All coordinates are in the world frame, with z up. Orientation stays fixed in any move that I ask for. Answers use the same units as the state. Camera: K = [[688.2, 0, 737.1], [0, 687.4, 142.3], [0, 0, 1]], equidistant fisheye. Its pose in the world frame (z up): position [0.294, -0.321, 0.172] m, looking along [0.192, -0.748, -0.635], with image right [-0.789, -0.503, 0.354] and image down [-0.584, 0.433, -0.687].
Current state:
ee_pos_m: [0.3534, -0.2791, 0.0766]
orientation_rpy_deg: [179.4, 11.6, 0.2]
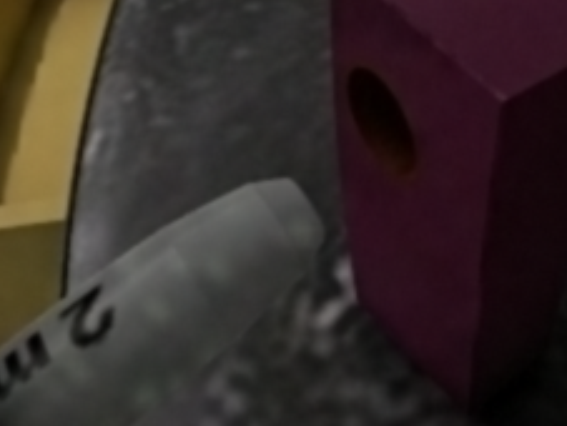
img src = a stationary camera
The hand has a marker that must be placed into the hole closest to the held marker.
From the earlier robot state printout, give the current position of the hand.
[0.3534, -0.2791, 0.0766]

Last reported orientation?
[179.4, 11.6, 0.2]
